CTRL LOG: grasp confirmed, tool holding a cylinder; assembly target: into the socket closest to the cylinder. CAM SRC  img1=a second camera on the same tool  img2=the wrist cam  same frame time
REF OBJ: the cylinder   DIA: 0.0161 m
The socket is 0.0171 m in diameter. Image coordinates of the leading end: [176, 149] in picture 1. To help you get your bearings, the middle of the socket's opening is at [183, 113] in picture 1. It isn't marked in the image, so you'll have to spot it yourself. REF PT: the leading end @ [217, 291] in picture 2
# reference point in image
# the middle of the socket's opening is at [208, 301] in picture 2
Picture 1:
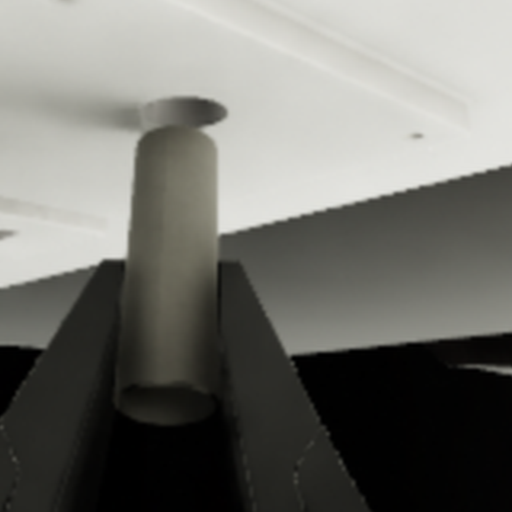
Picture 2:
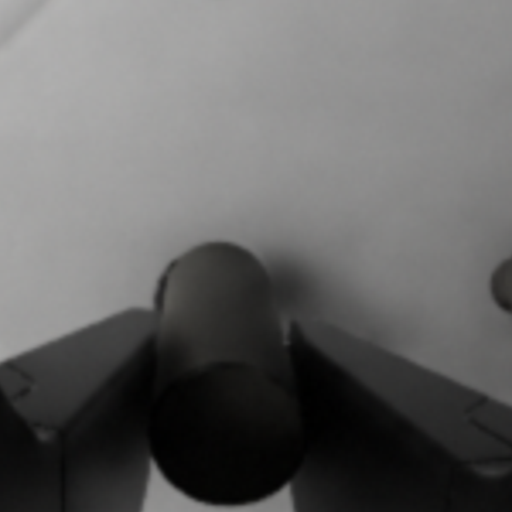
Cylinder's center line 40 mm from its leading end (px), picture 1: [168, 347]
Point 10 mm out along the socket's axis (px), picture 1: [183, 162]
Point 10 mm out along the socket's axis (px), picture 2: [208, 300]
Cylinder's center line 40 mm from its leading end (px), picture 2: [224, 399]
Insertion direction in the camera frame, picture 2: [0.09, 0.06, 0.99]
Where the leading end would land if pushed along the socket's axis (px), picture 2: [216, 292]
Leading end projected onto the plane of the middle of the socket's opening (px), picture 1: [177, 116]

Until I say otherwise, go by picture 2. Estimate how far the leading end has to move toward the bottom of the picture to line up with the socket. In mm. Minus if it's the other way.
1.5

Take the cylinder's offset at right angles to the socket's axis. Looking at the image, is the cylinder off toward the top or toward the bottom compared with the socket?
It's off toward the top of the image.

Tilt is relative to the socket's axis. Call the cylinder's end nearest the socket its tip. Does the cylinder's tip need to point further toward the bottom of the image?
Yes

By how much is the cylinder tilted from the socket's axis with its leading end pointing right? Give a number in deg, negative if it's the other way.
0.3

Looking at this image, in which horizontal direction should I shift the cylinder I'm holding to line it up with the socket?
To the left.

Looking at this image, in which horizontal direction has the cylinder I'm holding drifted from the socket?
To the right.
